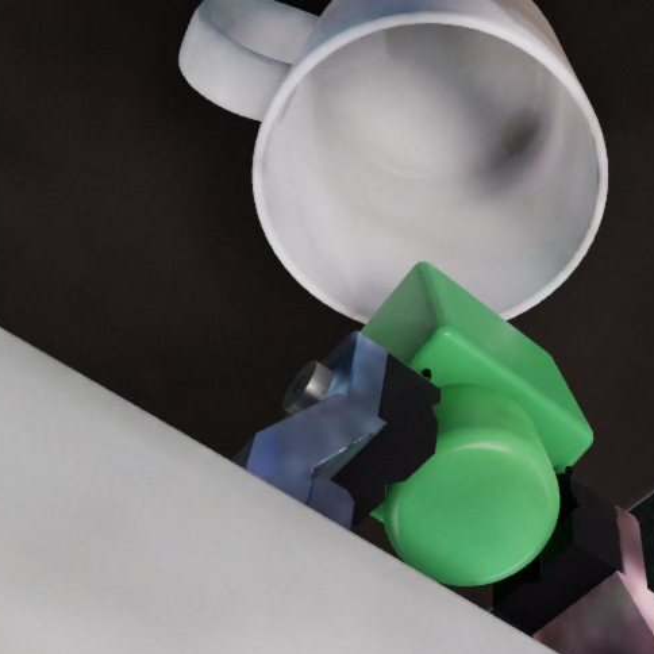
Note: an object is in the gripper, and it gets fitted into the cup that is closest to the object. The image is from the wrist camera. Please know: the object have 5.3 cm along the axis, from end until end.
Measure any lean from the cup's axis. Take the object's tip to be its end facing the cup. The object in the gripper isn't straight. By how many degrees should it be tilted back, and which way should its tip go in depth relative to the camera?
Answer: 14°, tip toward the camera
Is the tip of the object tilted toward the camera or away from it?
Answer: away
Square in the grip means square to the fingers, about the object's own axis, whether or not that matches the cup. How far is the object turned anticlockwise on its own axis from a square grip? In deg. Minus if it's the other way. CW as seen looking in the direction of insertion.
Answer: -1
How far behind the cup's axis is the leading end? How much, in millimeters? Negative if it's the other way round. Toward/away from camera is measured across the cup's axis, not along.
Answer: 27.6
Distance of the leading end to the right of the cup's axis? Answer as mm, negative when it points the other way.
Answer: 1.4
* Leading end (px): (434, 373)
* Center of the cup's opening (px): (431, 186)
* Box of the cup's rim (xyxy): [265, 23, 597, 325]
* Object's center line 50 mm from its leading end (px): (471, 505)
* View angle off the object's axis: 23°
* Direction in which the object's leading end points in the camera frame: [-0.18, -0.39, 0.91]
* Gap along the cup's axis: 18.6 mm
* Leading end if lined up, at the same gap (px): (429, 238)
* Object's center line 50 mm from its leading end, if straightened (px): (429, 573)
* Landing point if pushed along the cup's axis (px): (435, 317)
